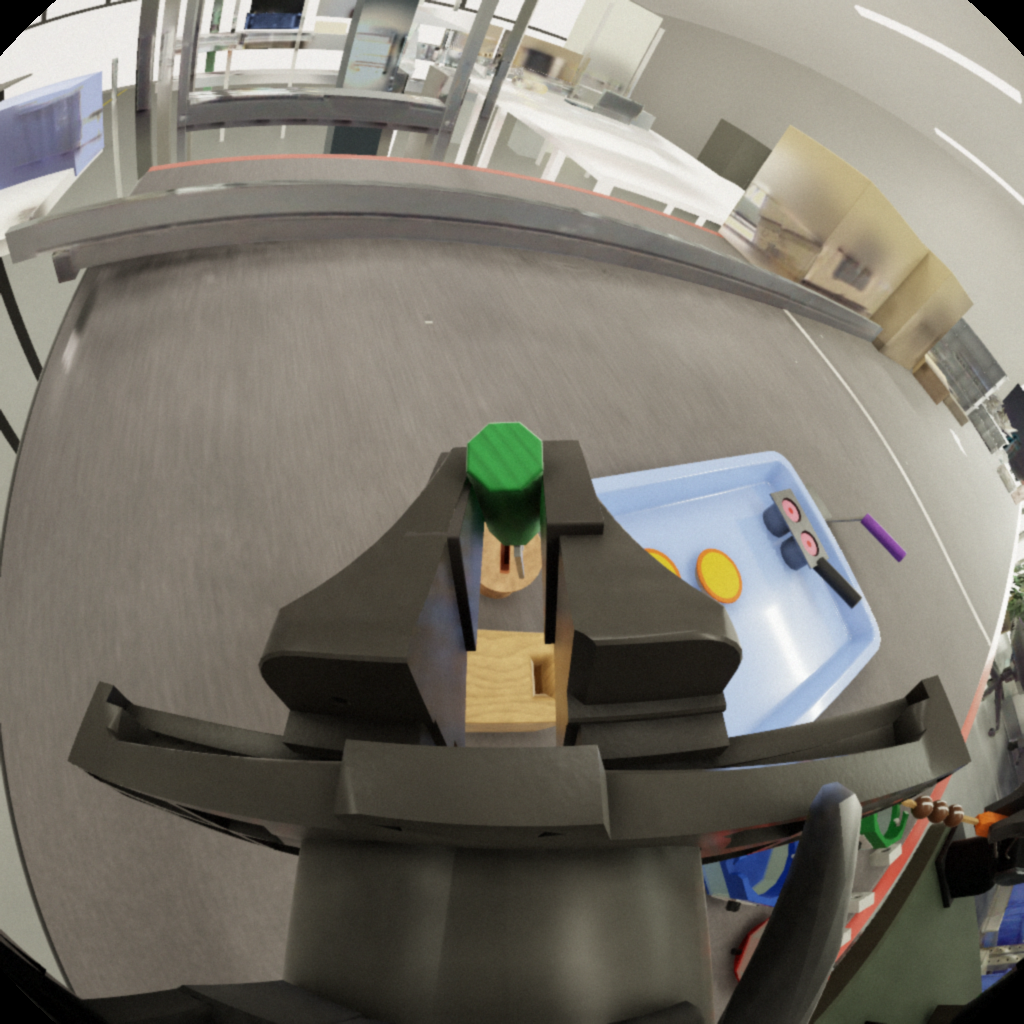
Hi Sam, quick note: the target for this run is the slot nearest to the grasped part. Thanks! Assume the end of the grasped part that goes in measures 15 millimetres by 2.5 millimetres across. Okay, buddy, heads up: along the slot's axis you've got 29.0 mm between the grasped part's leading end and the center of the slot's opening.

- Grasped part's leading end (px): (521, 562)
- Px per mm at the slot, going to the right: 1.9
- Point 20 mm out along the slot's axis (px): (503, 557)
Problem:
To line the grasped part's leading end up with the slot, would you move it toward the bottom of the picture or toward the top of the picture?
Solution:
Up
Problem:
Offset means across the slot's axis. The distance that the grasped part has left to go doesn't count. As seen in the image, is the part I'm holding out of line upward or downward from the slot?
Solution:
downward
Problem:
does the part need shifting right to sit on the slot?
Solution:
no
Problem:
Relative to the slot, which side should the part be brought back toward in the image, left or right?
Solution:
Left
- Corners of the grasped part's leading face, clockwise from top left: (518, 546), (523, 546), (524, 578), (518, 578)
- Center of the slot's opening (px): (505, 554)
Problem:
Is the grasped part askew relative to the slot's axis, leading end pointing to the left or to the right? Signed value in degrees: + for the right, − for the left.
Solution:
1
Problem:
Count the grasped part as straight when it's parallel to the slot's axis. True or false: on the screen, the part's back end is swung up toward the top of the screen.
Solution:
True
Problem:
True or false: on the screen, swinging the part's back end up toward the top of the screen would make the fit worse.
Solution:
True
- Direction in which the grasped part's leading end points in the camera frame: [0.05, 0.28, 0.96]
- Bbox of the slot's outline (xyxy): [500, 538, 509, 570]
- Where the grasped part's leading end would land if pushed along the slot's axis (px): (522, 557)
